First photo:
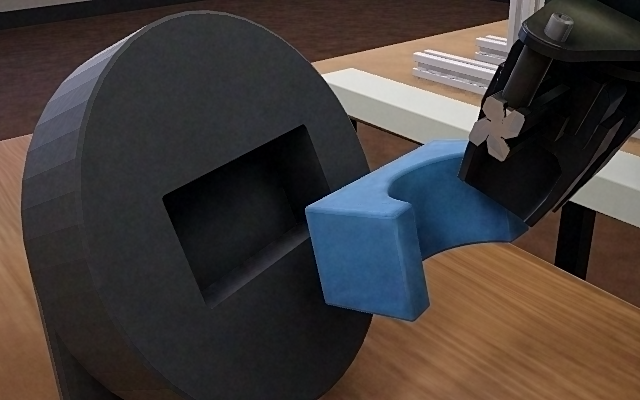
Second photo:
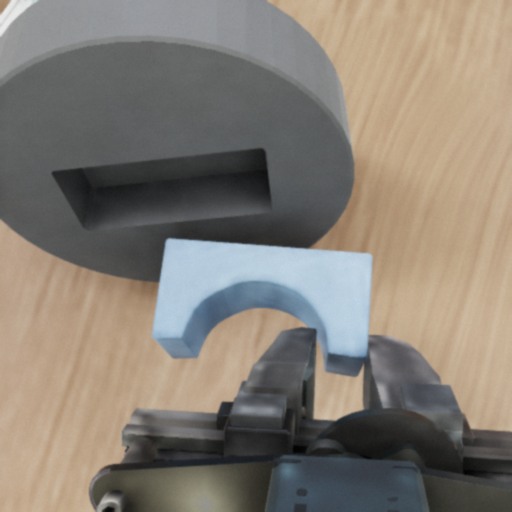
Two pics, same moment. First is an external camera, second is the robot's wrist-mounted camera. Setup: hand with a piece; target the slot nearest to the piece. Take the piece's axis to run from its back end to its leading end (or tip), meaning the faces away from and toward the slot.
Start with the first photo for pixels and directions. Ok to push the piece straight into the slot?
No. Tilt the piece's back end 12° up in the image and 8° away from the camera, pivoting on its leading end. Move the piece 11 mm up in the image and 33 mm toward the camera. Then guide it straight in.
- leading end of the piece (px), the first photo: [382, 215]
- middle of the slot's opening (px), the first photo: [261, 207]
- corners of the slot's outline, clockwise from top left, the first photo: [157, 198], [304, 123], [341, 213], [209, 311]
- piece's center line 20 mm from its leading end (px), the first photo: [436, 219]
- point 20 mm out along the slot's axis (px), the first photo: [314, 193]
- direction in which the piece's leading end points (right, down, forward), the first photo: [-0.70, -0.03, 0.72]
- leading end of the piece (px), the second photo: [269, 262]
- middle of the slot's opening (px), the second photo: [167, 193]
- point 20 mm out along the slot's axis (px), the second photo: [163, 246]
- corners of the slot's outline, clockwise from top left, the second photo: [46, 171], [264, 147], [276, 212], [86, 231]
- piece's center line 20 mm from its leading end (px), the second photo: [261, 323]
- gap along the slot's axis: 17 mm
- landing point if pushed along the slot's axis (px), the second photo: [267, 218]
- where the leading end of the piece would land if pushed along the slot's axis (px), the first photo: [339, 225]
